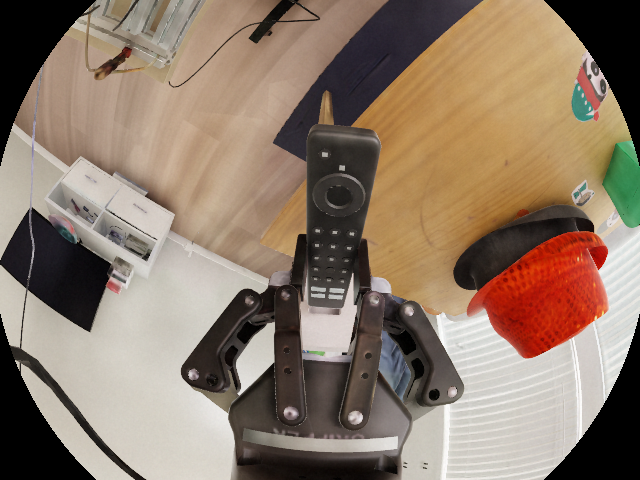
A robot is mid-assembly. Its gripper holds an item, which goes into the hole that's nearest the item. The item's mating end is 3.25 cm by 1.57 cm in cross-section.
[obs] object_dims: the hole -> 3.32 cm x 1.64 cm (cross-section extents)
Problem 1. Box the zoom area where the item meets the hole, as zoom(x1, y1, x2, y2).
zoom(240, 180, 390, 330)
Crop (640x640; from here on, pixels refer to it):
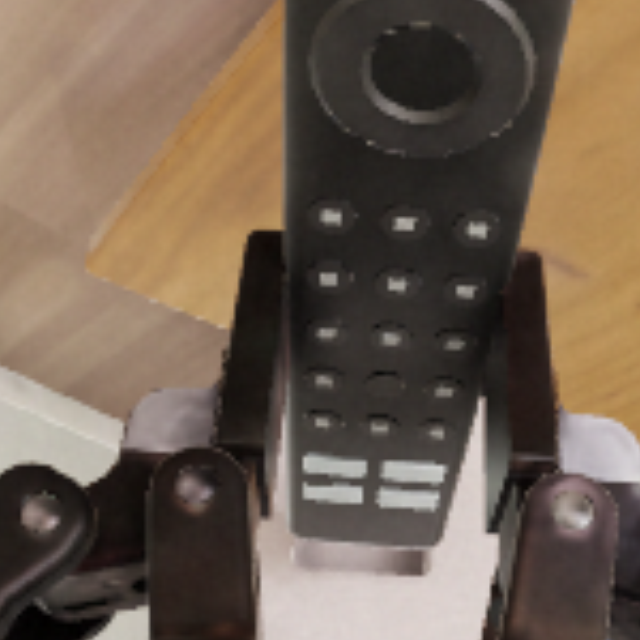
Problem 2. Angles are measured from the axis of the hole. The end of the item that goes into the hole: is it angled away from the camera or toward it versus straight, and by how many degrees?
Toward the camera, 7°
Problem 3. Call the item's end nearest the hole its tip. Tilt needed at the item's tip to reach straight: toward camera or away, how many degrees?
Away, 7°
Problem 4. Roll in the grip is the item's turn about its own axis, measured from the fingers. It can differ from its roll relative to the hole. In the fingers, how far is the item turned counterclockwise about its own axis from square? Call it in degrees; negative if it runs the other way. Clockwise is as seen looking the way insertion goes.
0
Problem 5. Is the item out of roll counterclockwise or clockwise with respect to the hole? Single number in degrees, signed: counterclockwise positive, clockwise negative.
-1
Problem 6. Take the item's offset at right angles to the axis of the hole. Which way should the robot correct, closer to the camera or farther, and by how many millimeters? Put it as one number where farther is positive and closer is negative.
+4.5 mm
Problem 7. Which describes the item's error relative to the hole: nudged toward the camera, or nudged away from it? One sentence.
It's nudged toward the camera.
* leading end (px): (366, 518)
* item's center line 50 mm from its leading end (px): (384, 378)
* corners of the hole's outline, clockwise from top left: (296, 504), (432, 513), (431, 577), (290, 568)
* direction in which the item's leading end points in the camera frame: [-0.04, 0.69, 0.72]
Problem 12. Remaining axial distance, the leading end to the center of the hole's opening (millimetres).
Can't tell exactly from this far: about 24 to 48 mm. A closer look would help.
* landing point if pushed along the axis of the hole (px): (359, 558)
